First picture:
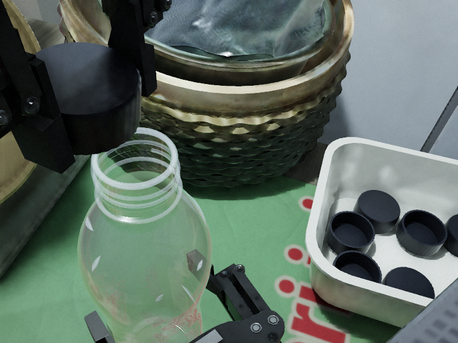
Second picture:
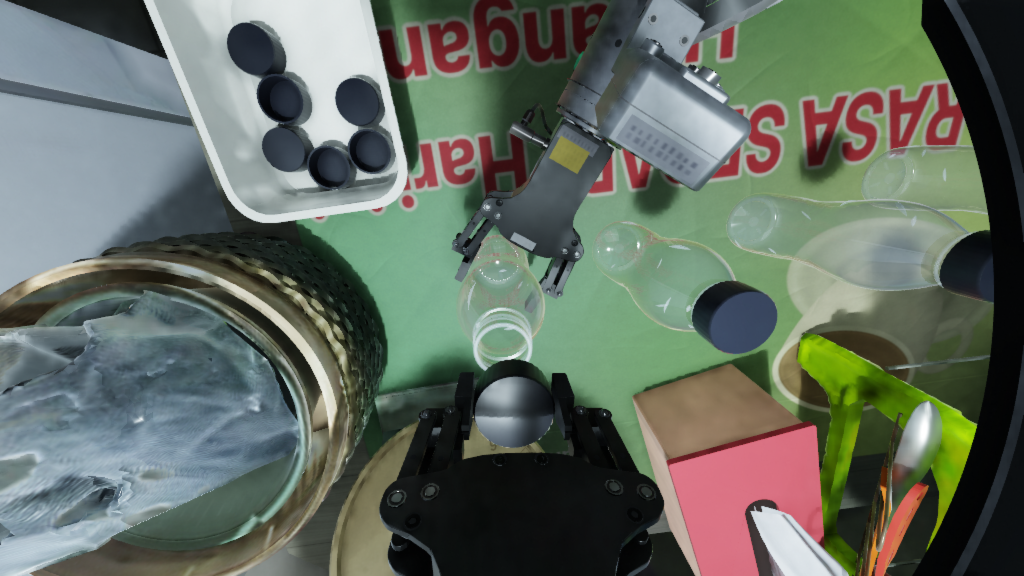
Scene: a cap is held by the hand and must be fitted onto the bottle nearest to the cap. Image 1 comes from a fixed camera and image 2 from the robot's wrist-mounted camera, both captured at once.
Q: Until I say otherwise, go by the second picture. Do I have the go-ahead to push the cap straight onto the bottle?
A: No. Swing the cap's back end 6.1° away from the camera, pivoting on its leading end. Move the cap 3.6 mm left and 17.1 mm toward the camera. Then slide it straight on.
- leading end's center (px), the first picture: (84, 114)
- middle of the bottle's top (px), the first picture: (134, 154)
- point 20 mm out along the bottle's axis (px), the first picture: (130, 115)
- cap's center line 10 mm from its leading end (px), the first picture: (82, 93)
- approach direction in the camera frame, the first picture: [-0.07, 0.68, 0.73]
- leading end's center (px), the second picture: (512, 394)
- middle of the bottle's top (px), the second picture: (503, 350)
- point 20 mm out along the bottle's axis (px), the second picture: (504, 370)
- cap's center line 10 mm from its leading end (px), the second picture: (513, 404)
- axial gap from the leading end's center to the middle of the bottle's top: 16.6 mm
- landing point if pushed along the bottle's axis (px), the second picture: (511, 376)
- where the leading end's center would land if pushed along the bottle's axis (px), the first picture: (92, 146)

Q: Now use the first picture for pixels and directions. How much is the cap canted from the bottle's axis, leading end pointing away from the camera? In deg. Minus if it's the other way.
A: +4.0
